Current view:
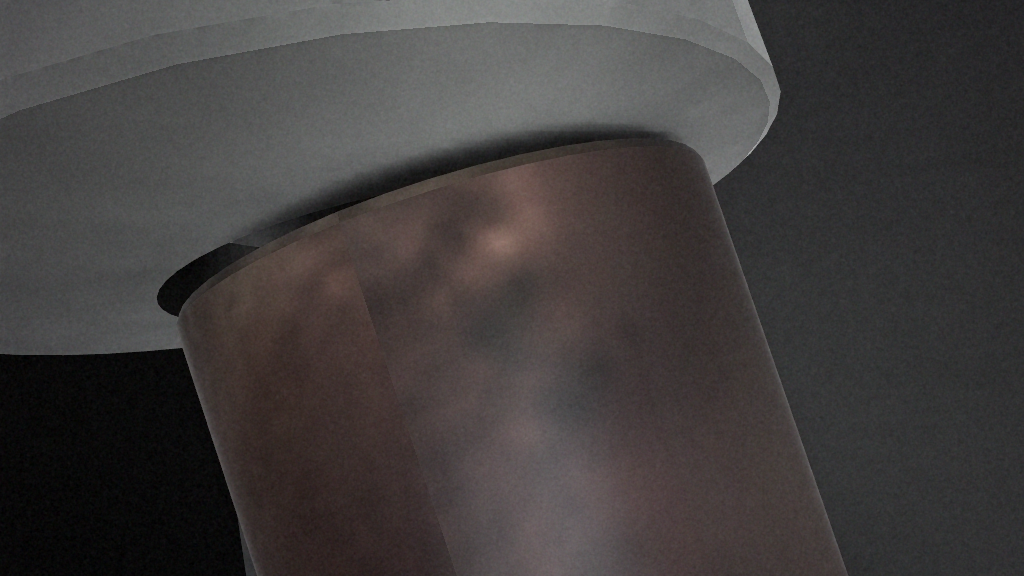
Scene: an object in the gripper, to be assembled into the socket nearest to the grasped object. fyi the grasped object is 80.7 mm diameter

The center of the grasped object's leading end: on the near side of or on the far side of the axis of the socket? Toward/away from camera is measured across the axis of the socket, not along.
Near side
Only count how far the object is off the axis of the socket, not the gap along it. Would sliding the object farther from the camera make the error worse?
No
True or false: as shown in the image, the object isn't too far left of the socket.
True
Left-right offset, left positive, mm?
-8 mm
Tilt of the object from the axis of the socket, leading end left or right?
Left
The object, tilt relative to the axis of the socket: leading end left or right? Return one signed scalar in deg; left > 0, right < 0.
3.2
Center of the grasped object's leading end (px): (464, 263)
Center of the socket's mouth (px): (420, 267)
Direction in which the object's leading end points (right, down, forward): [-0.33, -0.94, 0.10]
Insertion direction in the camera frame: [-0.27, -0.96, 0.10]
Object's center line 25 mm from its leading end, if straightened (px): (502, 402)
